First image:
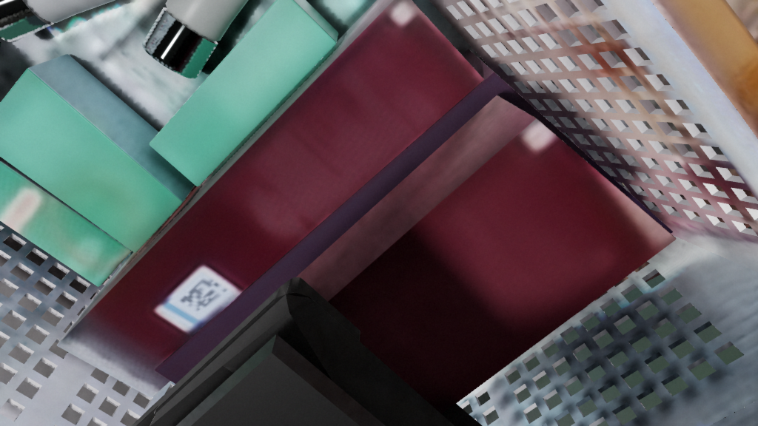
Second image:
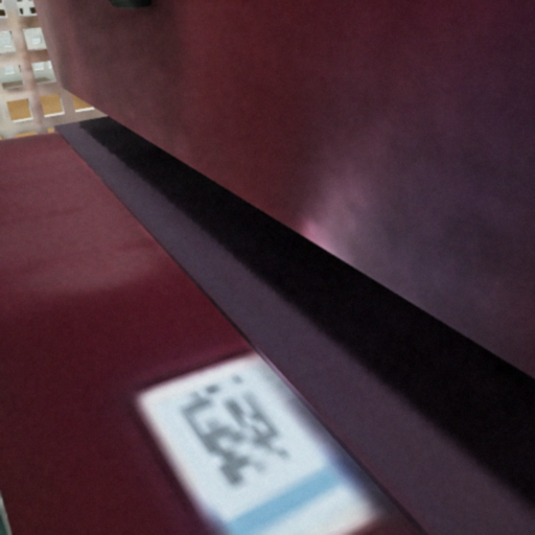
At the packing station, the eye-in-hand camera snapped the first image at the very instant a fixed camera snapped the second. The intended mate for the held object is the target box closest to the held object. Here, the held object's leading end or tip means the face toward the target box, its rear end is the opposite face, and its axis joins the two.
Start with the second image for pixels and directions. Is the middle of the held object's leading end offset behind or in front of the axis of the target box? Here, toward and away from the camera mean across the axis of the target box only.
In front
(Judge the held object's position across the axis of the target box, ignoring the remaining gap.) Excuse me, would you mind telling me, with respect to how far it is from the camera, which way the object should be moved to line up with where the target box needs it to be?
Farther from the camera
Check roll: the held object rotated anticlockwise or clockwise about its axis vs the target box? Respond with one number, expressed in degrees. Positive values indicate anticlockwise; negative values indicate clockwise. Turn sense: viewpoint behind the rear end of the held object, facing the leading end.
1
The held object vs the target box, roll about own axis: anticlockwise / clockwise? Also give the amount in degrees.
1 degree anticlockwise
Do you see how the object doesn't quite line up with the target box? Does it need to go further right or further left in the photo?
It needs to go further left.
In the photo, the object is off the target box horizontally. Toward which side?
The right side
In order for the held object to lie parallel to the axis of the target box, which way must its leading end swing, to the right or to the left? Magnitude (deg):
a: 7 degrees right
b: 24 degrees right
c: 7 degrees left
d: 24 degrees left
c
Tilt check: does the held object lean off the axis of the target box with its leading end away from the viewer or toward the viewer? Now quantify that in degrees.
1 degree away
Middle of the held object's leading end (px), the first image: (352, 313)
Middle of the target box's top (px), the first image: (354, 272)
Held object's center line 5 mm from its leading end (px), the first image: (351, 319)
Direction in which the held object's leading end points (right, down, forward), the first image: [0.00, -0.32, 0.95]
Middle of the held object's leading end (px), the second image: (288, 124)
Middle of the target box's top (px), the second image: (265, 215)
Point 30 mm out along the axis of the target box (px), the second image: (266, 92)
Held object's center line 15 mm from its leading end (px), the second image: (281, 54)
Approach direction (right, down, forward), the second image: [-0.01, 0.87, 0.50]
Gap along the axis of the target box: 23.5 mm
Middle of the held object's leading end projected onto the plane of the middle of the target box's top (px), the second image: (286, 218)
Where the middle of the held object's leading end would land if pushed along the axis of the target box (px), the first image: (352, 283)
